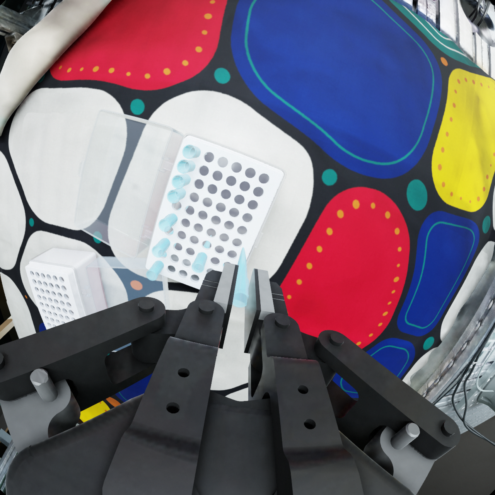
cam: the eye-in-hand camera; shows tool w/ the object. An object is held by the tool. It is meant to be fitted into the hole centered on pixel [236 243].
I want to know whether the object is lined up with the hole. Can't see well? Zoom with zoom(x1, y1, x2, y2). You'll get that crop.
zoom(200, 200, 300, 300)
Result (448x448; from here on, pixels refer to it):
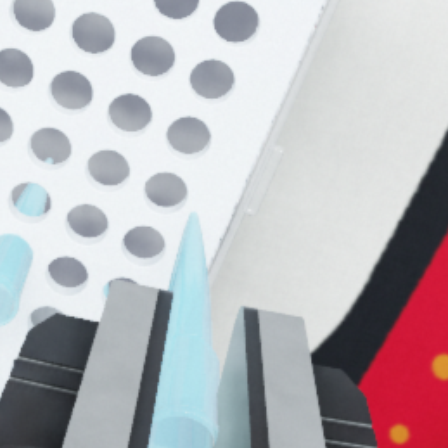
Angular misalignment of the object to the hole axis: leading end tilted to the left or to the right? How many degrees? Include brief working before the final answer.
Leading end at x=193, y=215
50 mm back along its center line: x=184, y=356
If it were straight, that would be at x=187, y=356
The difference has a component of 3.6 px to the left
At about 8.03 px/mm, that's 3.6 / 8.03 = 0.4 mm
Its tail end leans asin(0.4 / 50) = 0° that way
Answer: 0 degrees
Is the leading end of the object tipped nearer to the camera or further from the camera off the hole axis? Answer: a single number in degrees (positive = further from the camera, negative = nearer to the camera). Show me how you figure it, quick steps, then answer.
If it were straight, the object would be seen about 21° from end-on
It's seen about 21° from end-on
Its tail end leans 21 - 21 = 0°
Answer: 0
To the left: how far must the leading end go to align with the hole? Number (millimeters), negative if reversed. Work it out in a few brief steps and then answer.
Leading end at x=193, y=215, hole at x=165, y=193
Gap along the axis ≈ 4.1 mm
Pushed straight in, it lands at x=194, y=207
Its miss has a component of 29.7 px to the right
Scale that way ≈ 5.85 px/mm
Offset = 29.7 / 5.85 = 5.1 mm
Answer: 5.1
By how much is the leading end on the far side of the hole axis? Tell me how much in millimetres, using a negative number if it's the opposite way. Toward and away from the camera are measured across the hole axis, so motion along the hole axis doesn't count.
2.0
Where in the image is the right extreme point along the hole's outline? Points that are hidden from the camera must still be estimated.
x=187, y=195
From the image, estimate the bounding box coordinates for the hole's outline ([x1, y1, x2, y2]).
[143, 172, 187, 214]
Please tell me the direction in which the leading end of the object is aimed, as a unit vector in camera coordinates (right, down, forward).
[0.01, -0.35, 0.94]
